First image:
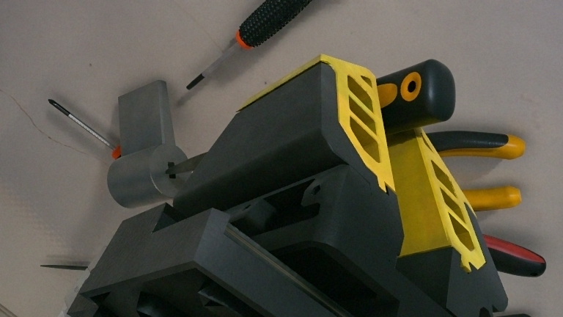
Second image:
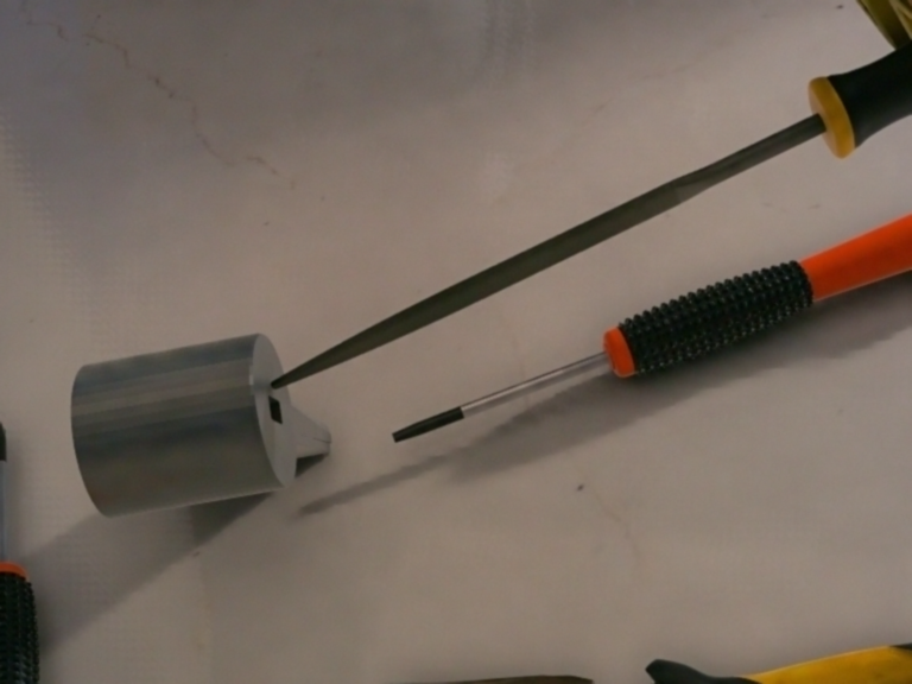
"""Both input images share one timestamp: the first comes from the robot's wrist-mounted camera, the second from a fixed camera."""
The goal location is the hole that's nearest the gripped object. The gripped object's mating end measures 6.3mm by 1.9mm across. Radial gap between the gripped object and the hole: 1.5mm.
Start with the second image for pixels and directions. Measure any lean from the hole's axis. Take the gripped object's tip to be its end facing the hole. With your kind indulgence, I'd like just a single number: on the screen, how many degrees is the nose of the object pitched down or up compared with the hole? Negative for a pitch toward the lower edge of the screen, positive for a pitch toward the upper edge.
-15.2°
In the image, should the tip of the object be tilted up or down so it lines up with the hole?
up
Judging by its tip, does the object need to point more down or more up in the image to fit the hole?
up
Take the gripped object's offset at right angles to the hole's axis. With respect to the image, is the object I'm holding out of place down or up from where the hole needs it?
up
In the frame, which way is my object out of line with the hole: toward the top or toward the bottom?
top
